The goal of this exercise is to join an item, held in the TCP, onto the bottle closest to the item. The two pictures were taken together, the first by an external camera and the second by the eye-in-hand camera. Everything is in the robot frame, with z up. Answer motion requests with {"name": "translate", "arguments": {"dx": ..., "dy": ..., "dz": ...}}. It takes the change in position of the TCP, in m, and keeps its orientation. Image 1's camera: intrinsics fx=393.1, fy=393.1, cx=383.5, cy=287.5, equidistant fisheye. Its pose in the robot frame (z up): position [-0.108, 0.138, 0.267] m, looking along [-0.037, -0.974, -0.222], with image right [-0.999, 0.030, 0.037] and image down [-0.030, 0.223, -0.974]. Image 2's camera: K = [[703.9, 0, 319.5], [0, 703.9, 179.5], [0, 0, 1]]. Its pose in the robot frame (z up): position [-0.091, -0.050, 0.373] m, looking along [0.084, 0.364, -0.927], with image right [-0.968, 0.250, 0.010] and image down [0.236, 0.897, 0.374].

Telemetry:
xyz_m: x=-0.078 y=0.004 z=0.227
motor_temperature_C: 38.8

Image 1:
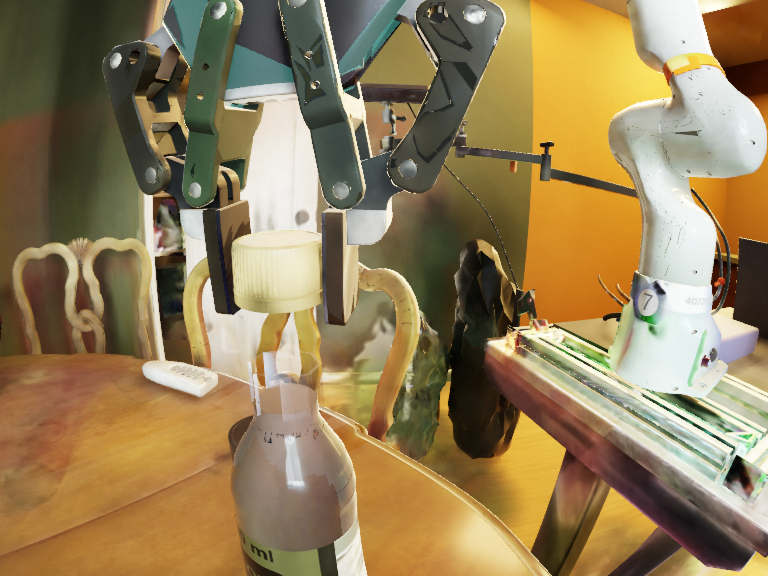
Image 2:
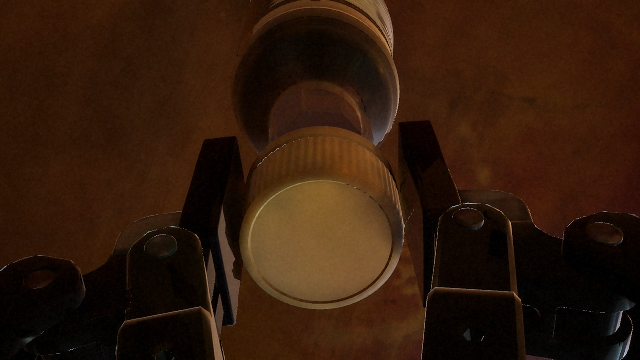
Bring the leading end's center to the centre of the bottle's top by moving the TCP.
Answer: {"name": "translate", "arguments": {"dx": 0.000, "dy": 0.000, "dz": -0.025}}
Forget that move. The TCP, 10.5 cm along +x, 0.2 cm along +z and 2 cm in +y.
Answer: {"name": "translate", "arguments": {"dx": 0.105, "dy": 0.020, "dz": 0.002}}
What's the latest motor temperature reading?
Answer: 38.8 C
